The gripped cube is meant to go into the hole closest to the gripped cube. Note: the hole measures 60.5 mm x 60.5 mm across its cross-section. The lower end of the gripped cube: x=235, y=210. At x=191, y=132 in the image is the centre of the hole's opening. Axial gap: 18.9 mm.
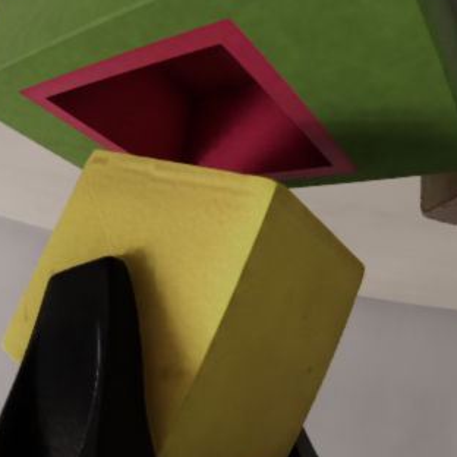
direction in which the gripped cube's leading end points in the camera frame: [0.40, -0.87, 0.28]
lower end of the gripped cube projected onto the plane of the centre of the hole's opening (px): x=245, y=148
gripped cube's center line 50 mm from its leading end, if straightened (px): x=199, y=396
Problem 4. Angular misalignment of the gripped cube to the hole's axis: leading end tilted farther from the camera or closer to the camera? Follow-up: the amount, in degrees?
closer, 7°
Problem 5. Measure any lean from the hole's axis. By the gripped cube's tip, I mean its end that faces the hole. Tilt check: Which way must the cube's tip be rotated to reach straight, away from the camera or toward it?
The tip must be rotated 7° away from the camera.
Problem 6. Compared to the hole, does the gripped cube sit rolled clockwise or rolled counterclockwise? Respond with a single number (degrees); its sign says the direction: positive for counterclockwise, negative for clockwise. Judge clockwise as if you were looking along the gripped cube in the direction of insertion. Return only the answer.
-1
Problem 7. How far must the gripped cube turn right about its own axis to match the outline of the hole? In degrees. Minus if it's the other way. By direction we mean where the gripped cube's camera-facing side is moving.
-1
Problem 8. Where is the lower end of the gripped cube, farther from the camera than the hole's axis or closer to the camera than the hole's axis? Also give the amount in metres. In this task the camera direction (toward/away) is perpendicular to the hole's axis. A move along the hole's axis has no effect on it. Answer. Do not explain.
farther, 0.0041 m
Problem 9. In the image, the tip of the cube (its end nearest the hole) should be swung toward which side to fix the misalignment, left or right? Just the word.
left
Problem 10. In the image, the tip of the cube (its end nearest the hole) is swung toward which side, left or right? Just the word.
right
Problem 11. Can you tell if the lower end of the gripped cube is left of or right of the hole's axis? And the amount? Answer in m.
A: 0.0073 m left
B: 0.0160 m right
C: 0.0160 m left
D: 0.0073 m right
B
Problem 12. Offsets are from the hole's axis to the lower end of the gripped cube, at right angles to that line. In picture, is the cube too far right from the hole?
Yes
